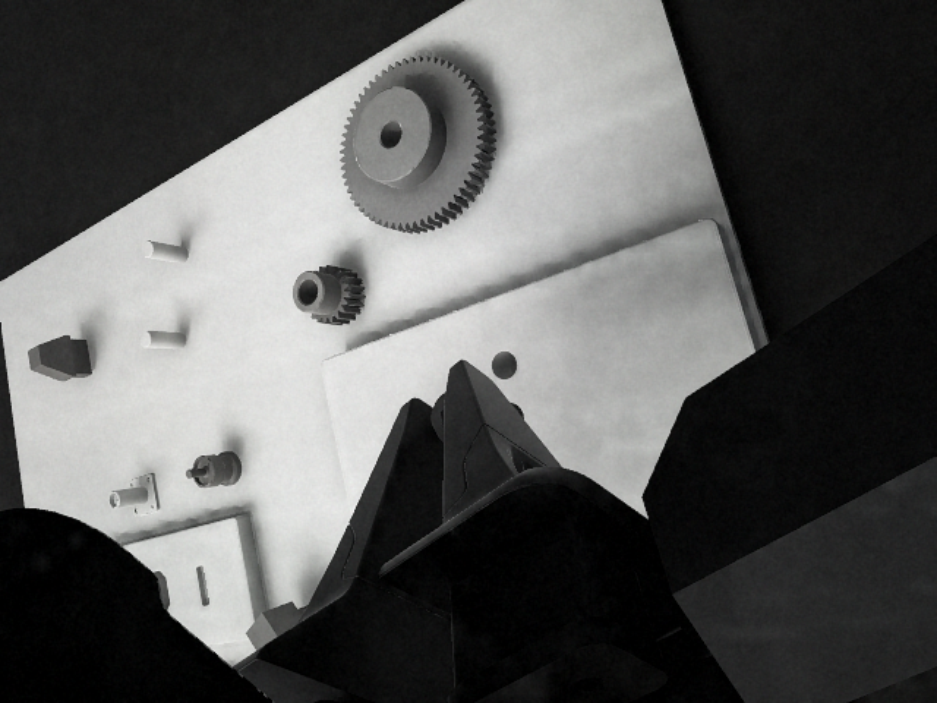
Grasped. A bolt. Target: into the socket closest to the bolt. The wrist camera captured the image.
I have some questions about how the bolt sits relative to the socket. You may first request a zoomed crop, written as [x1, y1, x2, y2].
[460, 300, 710, 550]
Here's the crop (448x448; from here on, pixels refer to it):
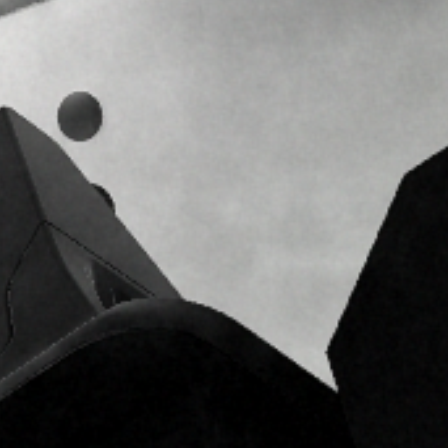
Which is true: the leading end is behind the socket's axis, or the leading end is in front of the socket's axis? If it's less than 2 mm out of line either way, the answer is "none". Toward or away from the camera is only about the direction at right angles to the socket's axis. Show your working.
Leading end at (90, 211), socket at (79, 116)
Gap along the axis ≈ 41.4 mm
Pushed straight in, it lands at (196, 199)
Its miss has a component of 113.6 px toward the viewer
Scale that way ≈ 5.16 px/mm
Offset = 113.6 / 5.16 = 22.0 mm
=> In front
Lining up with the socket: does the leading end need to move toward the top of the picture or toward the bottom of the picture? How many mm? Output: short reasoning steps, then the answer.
Leading end at (90, 211), socket at (79, 116)
Gap along the axis ≈ 41.4 mm
Pushed straight in, it lands at (196, 199)
Its miss has a component of 86.7 px toward the bottom of the picture
Scale that way ≈ 5.64 px/mm
Offset = 86.7 / 5.64 = 15.4 mm
=> 15.4 mm up
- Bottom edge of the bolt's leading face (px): (90, 239)
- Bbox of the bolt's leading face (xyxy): [65, 183, 115, 239]
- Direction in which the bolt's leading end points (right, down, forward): [0.50, 0.09, 0.86]
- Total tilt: 3°
